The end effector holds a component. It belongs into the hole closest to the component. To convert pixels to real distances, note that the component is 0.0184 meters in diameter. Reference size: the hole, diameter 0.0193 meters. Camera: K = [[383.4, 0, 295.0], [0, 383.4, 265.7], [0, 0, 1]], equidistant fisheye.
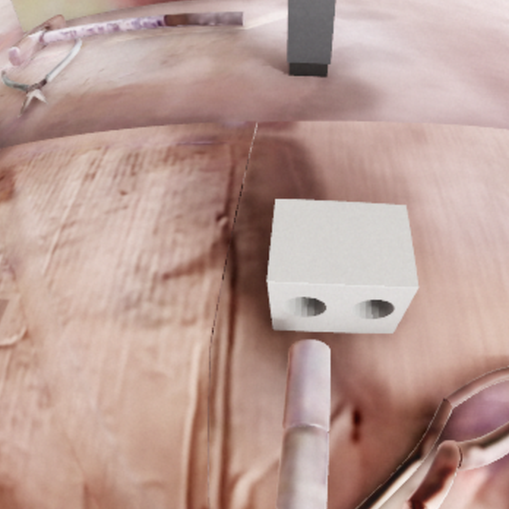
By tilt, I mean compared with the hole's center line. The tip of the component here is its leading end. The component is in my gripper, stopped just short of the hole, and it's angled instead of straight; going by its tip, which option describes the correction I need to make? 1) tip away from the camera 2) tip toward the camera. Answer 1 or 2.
2
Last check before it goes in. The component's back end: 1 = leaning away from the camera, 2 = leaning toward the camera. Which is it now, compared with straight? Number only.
2
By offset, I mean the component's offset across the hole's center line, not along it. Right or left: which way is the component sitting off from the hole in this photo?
right
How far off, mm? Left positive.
-3.0 mm
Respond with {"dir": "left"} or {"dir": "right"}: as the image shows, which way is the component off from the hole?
{"dir": "right"}
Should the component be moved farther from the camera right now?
No
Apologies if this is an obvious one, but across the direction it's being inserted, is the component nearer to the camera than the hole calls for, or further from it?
further
